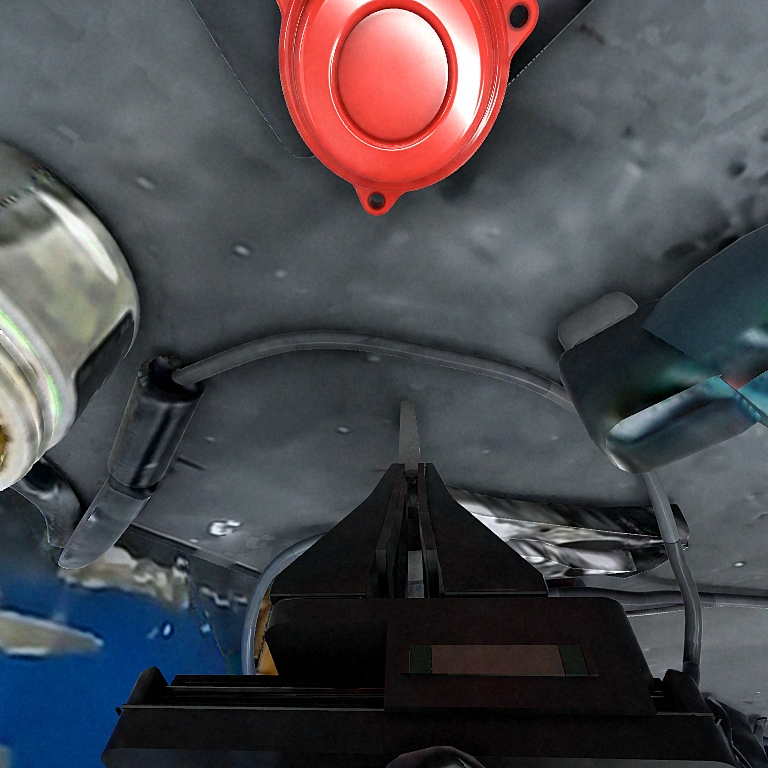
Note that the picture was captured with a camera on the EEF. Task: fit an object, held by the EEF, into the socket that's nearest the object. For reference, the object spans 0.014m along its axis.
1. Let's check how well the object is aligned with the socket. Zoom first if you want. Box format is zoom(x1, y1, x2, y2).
zoom(360, 440, 460, 540)
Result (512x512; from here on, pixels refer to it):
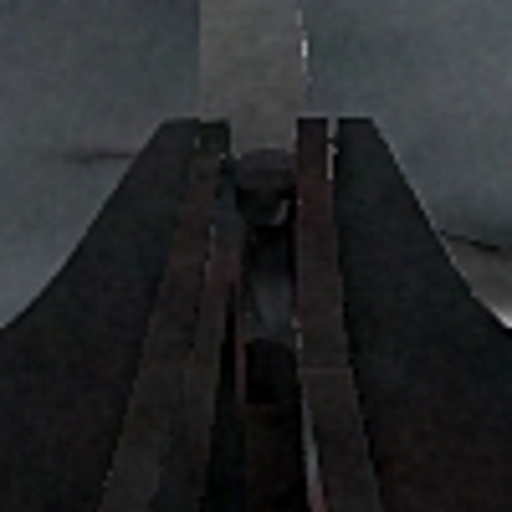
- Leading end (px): (281, 317)
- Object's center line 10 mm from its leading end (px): (270, 208)
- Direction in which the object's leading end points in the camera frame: [0.10, 0.90, 0.42]
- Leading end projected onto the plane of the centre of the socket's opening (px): (282, 336)

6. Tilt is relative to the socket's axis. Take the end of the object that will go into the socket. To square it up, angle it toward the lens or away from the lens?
Away from the lens

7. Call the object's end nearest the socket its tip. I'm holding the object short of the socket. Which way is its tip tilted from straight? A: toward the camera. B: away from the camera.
A

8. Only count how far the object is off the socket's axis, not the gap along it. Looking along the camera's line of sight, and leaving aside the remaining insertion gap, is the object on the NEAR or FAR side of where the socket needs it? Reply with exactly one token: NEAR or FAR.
FAR

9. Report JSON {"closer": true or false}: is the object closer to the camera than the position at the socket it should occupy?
{"closer": false}

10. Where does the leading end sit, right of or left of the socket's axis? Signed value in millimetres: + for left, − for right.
-1.8

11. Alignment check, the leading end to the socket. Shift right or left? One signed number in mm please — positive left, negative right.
1.8
